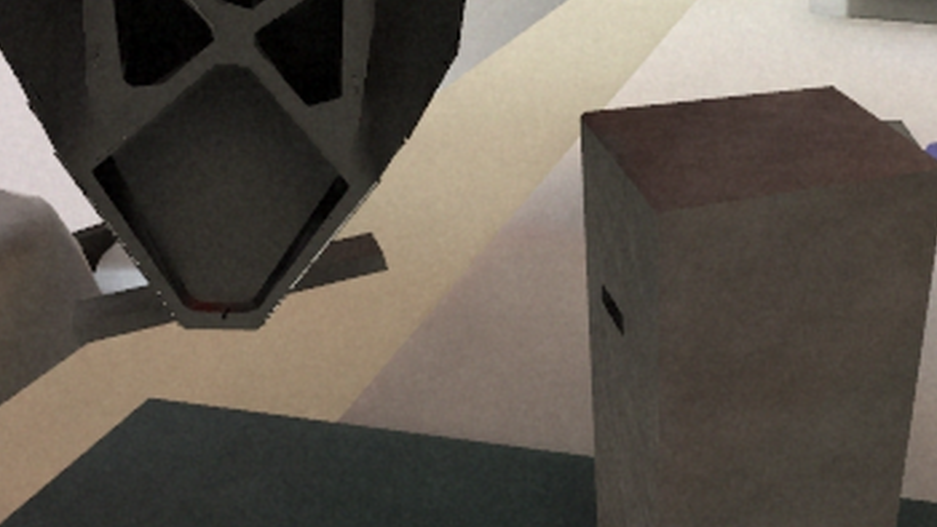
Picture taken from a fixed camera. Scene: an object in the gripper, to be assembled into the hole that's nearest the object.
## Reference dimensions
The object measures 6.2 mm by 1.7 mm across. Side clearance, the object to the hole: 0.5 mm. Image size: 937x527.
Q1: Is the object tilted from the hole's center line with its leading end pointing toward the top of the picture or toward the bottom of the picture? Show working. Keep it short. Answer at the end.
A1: Leading end at [381, 250]
20 mm back along its center line: [125, 312]
If it were straight, that would be at [118, 290]
The difference has a component of 22.4 px toward the bottom of the picture
At about 12.1 px/mm, that's 22.4 / 12.1 = 1.9 mm
Its tail end leans asin(1.9 / 20) = 5° that way, so its leading end points toward the top of the picture
Final answer: up

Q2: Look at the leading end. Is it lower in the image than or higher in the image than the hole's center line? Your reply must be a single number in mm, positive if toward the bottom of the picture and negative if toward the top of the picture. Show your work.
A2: Leading end at [381, 250], hole at [611, 308]
Gap along the axis ≈ 20.5 mm
Pushed straight in, it lands at [601, 216]
Its miss has a component of 92.6 px toward the top of the picture
Scale that way ≈ 9.8 px/mm
Offset = 92.6 / 9.8 = 9.4 mm
Final answer: -9.4

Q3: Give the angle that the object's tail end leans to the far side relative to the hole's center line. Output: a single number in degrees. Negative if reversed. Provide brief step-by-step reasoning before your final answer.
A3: If it were straight, the object would be seen about 87° from end-on
It's seen about 88° from end-on
Its tail end leans 88 - 87 = 1° to the far side, so its leading end points to the near side
Final answer: 1

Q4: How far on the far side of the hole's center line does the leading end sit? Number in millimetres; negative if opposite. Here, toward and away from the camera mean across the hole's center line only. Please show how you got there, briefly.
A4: Leading end at [381, 250], hole at [611, 308]
Gap along the axis ≈ 20.5 mm
Pushed straight in, it lands at [601, 216]
Its miss has a component of 6.1 px to the near side
Scale that way ≈ 2.44 px/mm
Offset = 6.1 / 2.44 = 2.5 mm
Final answer: -2.5

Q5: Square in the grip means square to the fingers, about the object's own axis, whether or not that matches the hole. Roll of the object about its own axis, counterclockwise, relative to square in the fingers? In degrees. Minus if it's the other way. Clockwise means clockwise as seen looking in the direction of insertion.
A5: 6

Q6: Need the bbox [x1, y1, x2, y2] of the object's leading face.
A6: [374, 230, 388, 269]

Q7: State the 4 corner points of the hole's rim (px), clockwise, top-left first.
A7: [601, 280], [622, 314], [623, 336], [602, 302]

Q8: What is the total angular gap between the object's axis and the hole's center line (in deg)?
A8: 6°
